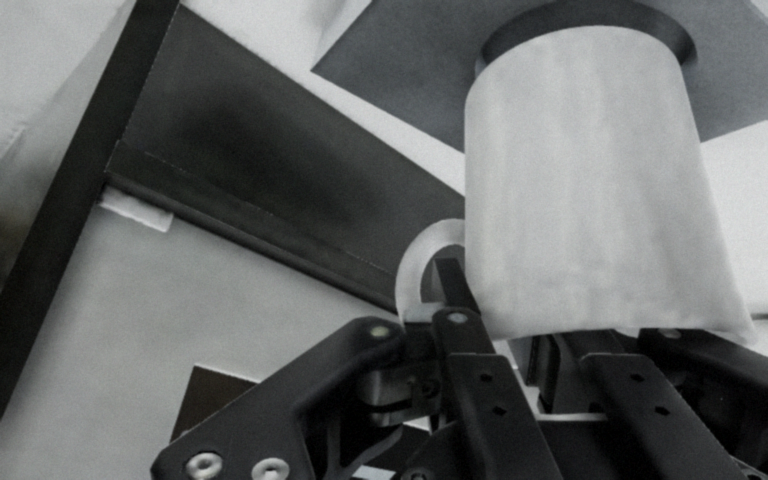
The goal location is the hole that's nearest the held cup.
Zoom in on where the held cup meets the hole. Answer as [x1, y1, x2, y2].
[328, 0, 768, 440]
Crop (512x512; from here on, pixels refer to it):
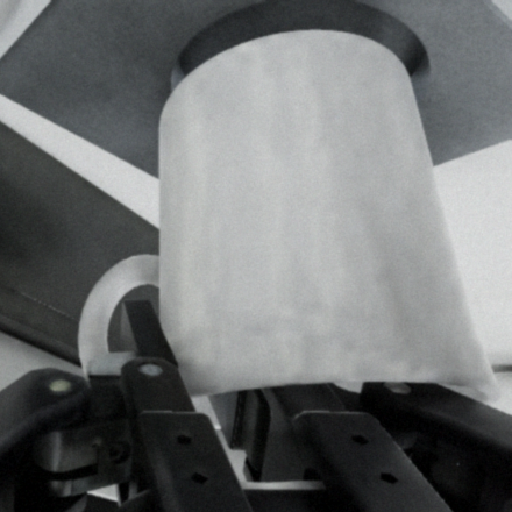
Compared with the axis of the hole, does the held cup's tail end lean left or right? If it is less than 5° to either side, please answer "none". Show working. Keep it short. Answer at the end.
Leading end at [276, 104]
50 mm back along its center line: [298, 277]
If it were straight, that would be at [259, 272]
The difference has a component of 39.3 px right
At about 4.33 px/mm, that's 39.3 / 4.33 = 9.1 mm
Its tail end leans asin(9.1 / 50) = 10° that way, so its leading end points left
Answer: Right
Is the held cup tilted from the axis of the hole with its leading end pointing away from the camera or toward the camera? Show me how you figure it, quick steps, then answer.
If it were straight, the held cup would be seen about 52° from end-on
It's seen about 56° from end-on
Its tail end leans 56 - 52 = 4° away from the camera, so its leading end points toward the camera
Answer: Toward
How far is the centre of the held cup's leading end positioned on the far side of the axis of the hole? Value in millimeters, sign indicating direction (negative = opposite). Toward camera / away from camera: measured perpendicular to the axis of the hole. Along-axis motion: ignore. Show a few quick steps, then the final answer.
Leading end at [276, 104], hole at [291, 90]
Gap along the axis ≈ 8.2 mm
Pushed straight in, it lands at [278, 79]
Its miss has a component of 11.2 px toward the camera
Scale that way ≈ 2.4 px/mm
Offset = 11.2 / 2.4 = 4.7 mm
Answer: -4.7
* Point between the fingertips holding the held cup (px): [174, 334]
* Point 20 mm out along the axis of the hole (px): [286, 151]
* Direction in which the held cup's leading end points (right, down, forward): [0.01, -0.94, 0.35]
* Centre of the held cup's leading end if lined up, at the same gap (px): [289, 115]
